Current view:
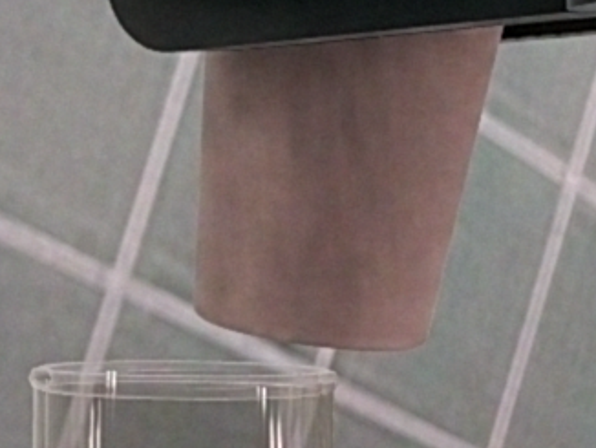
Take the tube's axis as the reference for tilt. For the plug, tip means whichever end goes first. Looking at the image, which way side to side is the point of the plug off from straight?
Left
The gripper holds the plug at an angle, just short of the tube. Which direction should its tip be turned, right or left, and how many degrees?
Right, 6.8 degrees
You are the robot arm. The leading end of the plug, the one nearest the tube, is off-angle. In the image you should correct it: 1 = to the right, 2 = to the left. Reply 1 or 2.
1
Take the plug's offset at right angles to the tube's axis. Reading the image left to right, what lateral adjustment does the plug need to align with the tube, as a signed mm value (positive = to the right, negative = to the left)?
-8.0 mm
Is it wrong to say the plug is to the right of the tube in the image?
No
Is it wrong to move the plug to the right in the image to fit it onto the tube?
Yes
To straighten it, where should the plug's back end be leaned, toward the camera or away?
It should be leaned away from the camera.
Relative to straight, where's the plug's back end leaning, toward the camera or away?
It's leaning toward the camera.
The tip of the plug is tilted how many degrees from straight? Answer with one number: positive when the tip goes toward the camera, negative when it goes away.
-6.6°
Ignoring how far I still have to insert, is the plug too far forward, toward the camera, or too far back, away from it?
It's too far back.
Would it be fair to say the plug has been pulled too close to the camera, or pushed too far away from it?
pushed
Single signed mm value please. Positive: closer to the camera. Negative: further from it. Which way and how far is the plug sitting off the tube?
-5.2
